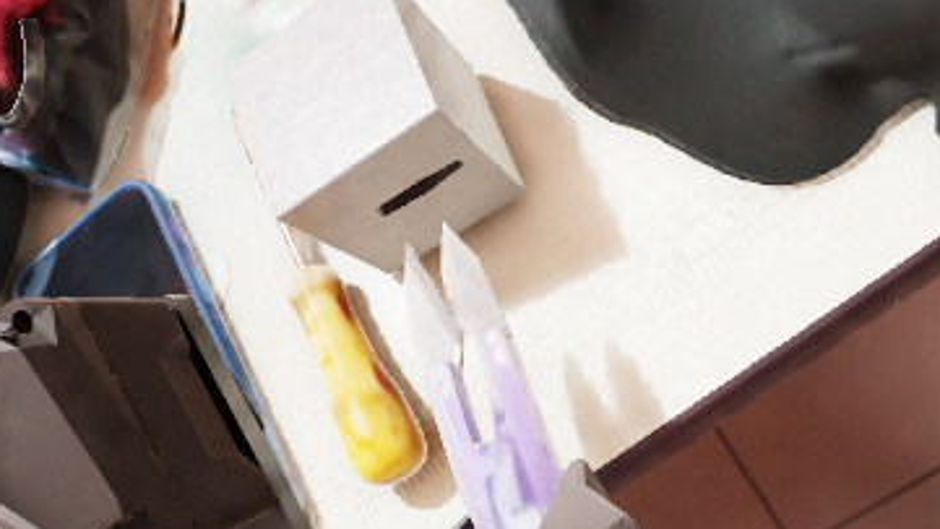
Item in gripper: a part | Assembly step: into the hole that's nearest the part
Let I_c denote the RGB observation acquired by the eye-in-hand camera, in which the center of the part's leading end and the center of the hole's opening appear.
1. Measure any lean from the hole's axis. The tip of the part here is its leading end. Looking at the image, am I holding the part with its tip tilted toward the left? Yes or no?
No
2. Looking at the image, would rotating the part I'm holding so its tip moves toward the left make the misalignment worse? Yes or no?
No
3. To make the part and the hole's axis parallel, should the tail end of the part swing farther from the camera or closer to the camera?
farther
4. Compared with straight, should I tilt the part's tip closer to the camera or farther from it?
Closer to the camera.
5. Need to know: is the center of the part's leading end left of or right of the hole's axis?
left
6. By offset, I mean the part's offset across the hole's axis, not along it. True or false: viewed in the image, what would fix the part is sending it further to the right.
True
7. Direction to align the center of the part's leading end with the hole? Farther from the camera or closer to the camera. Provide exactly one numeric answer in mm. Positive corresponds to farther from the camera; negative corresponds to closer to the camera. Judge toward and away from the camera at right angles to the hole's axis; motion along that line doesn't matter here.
+15.6
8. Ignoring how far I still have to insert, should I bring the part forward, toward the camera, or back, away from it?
I should bring it back.
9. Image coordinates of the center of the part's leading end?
(425, 232)
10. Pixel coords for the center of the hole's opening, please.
(420, 188)
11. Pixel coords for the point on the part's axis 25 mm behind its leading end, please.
(452, 310)
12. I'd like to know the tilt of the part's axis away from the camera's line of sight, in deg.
57
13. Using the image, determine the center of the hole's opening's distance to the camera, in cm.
25.4 cm
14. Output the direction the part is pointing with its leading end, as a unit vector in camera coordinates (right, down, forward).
[-0.32, -0.90, 0.28]
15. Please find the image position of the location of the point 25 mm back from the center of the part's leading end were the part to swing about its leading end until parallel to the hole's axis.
(456, 311)
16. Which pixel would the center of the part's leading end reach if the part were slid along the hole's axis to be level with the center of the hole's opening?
(398, 164)
